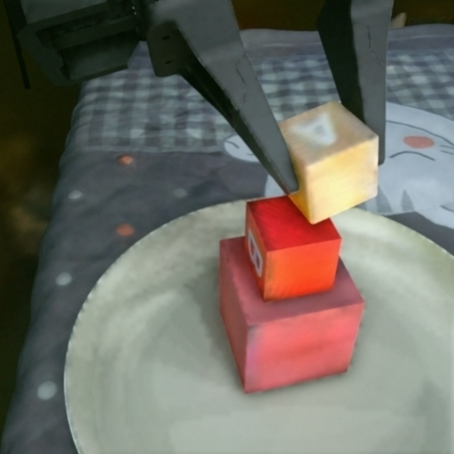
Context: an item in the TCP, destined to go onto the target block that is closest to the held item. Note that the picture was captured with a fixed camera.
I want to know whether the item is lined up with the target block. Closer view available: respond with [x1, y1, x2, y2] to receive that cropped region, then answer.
[204, 80, 454, 330]
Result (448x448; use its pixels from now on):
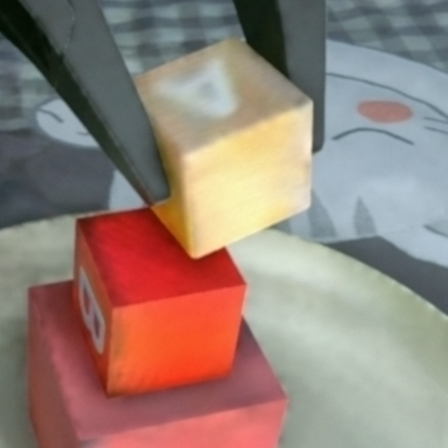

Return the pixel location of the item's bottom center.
[218, 197]

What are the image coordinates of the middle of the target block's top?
[158, 250]

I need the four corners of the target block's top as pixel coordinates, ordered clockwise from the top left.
[74, 218], [199, 197], [248, 284], [112, 309]

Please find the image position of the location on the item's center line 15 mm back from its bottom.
[215, 144]

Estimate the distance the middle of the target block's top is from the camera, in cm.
22.9 cm

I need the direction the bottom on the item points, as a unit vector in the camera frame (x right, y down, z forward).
[0.17, 0.69, 0.70]

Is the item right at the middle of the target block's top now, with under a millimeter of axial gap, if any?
no

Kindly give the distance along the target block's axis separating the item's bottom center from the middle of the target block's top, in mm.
7.3

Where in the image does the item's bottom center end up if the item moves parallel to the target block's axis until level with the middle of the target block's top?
[214, 222]

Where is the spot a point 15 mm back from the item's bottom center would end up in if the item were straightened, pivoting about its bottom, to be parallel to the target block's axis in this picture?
[226, 142]

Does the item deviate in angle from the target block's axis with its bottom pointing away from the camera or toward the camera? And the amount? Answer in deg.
4° away

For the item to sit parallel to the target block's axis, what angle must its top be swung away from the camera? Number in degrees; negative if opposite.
4

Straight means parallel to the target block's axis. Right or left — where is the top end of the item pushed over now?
It is pushed over to the left.

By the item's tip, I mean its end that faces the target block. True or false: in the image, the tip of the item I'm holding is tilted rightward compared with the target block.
True

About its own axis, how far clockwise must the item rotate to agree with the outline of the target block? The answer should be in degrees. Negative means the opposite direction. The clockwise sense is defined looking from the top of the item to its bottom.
9

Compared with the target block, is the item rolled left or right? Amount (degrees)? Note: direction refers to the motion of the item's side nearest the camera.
9° right

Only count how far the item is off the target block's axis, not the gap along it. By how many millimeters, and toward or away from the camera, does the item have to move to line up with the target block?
11.7 mm toward the camera.

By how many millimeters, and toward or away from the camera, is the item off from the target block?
11.7 mm away from the camera.

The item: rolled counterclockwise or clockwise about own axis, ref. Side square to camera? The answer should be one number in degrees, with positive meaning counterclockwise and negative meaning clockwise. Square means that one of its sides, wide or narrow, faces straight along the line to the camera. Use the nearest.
28

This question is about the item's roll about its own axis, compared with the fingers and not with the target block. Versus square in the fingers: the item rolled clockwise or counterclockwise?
counterclockwise

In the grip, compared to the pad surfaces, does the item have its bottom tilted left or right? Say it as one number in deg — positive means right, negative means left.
0

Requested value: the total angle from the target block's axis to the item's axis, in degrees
10
